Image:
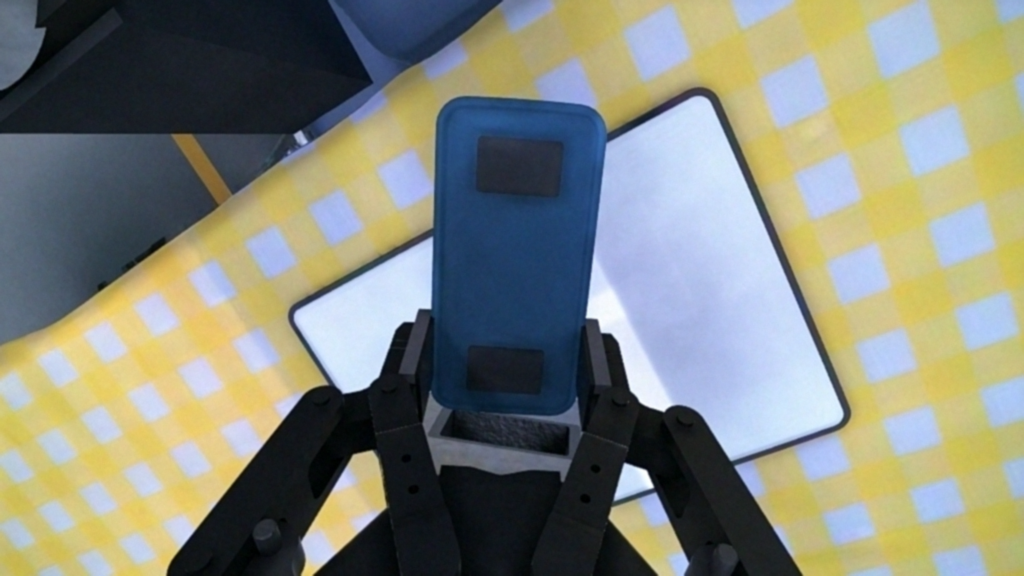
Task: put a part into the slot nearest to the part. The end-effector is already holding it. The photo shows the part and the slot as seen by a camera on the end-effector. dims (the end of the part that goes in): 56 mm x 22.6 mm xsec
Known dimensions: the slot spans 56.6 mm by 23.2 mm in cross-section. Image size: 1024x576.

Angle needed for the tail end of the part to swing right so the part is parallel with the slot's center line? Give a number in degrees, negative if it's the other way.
1.0

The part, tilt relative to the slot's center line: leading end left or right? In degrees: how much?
1.0° right

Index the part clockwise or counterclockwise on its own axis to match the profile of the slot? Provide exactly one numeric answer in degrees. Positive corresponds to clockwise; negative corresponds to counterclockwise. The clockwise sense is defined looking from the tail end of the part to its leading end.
7.7

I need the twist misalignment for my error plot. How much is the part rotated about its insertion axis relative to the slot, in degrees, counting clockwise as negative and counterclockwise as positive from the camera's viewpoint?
7.7°

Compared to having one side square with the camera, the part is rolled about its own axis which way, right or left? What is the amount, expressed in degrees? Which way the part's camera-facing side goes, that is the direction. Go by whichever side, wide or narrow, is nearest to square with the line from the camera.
0.7° right

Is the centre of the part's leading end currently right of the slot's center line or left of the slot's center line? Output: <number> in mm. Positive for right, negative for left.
-3.2

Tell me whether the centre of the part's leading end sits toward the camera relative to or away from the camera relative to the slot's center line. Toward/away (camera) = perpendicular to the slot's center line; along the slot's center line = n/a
Toward

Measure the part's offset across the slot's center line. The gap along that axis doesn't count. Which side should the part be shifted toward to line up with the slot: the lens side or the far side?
the far side

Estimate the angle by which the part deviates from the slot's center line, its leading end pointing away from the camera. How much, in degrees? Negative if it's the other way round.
-1.5

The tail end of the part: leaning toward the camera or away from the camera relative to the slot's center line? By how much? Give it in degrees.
1.5° away

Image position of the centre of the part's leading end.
[502, 400]

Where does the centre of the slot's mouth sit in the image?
[507, 430]

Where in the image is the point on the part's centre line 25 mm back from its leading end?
[506, 342]

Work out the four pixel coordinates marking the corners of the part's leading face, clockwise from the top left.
[449, 384], [556, 391], [560, 419], [442, 411]

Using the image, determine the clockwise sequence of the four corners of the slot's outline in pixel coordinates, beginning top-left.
[452, 408], [570, 426], [568, 456], [438, 435]

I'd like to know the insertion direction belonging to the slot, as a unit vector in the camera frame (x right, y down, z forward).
[-0.09, 0.95, 0.30]

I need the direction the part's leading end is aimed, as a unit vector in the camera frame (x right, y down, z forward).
[-0.07, 0.96, 0.28]

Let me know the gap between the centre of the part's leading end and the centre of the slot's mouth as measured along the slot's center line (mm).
25.5

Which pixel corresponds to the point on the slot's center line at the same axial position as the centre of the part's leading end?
[511, 380]

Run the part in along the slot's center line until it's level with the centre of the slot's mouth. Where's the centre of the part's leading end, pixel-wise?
[497, 454]
